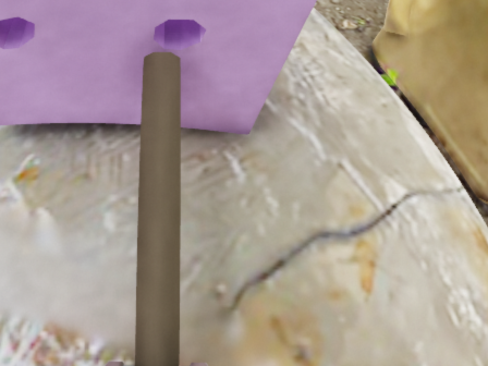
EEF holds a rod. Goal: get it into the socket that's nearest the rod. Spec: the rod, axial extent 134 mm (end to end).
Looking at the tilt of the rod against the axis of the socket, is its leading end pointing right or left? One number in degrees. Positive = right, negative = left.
0

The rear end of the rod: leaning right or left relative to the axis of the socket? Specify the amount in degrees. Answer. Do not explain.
0°

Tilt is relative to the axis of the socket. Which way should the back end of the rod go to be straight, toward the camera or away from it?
Toward the camera, by 4°.

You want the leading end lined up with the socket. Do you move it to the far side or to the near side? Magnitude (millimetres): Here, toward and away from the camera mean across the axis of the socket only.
0.1 mm to the near side
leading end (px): (161, 61)
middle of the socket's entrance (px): (179, 34)
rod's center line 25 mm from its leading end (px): (160, 120)
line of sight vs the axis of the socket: 40°
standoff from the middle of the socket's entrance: 14.3 mm
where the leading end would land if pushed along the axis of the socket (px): (162, 34)
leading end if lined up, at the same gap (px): (179, 61)
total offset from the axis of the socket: 5.8 mm
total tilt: 4°
